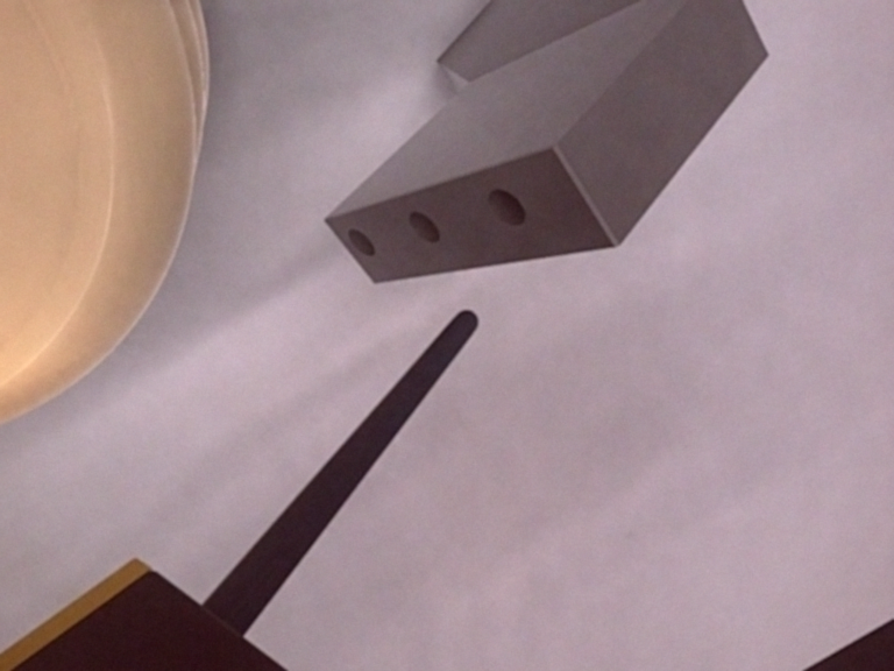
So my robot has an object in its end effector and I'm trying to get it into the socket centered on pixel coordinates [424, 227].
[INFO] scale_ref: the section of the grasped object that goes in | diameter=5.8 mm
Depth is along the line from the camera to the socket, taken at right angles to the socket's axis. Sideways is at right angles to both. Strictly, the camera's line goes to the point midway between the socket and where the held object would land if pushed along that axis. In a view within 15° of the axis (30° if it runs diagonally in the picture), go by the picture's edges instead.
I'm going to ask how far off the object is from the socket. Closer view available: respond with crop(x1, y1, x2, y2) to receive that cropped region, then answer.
crop(320, 150, 600, 430)
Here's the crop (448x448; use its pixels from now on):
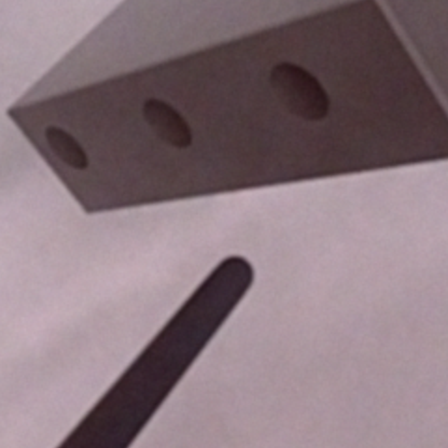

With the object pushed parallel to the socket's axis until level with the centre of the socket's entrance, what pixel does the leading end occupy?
[247, 259]

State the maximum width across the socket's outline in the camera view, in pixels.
62 px

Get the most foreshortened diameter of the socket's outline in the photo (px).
31 px

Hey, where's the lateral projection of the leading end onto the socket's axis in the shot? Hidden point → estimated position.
[163, 127]

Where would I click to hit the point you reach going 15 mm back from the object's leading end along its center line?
[169, 354]

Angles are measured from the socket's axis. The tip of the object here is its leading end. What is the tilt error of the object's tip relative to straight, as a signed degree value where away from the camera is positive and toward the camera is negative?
+7°

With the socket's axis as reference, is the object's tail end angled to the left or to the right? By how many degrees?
Right, 1 degree

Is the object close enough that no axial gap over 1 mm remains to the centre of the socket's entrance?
Yes

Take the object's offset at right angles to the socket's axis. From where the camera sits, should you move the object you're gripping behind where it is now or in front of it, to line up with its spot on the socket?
In front

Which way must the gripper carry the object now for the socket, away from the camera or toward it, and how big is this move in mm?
Toward the camera, 10.0 mm.

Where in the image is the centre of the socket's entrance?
[167, 123]

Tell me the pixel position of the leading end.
[244, 263]

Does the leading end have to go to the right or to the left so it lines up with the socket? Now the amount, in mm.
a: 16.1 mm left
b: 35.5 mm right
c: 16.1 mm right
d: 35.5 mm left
a

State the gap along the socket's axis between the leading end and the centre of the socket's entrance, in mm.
0.6 mm

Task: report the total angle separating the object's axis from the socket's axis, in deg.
7 degrees
